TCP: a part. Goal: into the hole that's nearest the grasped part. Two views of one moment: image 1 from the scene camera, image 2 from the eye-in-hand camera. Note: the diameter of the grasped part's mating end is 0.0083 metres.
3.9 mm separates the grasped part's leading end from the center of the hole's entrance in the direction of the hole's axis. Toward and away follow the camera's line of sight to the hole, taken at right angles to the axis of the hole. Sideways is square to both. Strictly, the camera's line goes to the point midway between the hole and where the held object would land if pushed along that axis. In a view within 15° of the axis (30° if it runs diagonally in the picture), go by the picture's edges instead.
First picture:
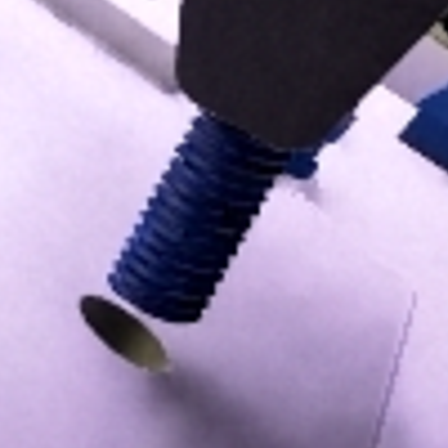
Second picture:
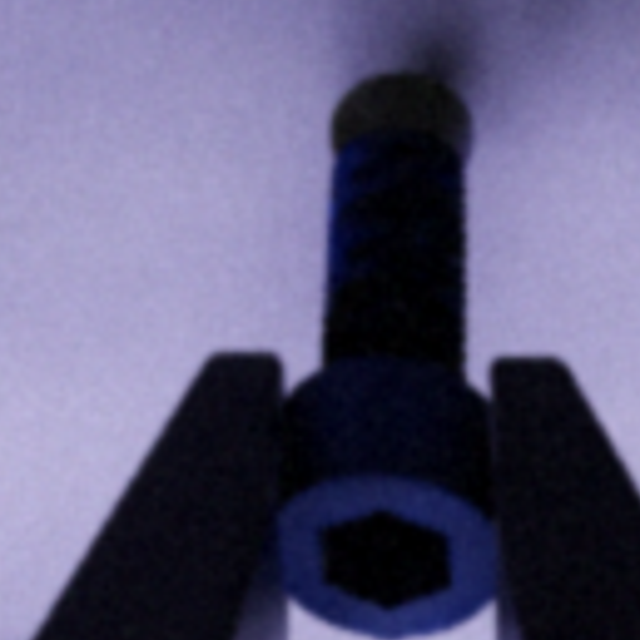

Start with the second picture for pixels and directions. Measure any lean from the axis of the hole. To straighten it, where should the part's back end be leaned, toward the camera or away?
It should be leaned toward the camera.
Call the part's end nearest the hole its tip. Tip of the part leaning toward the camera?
Yes
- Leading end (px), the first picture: (152, 299)
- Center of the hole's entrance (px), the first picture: (125, 332)
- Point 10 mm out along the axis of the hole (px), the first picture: (195, 247)
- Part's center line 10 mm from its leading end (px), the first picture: (206, 200)
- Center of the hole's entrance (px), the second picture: (402, 136)
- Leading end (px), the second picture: (397, 170)
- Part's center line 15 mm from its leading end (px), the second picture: (390, 358)
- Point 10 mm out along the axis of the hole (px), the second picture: (398, 230)
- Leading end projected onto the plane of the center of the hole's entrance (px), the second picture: (399, 135)
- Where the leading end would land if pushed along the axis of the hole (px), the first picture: (125, 331)
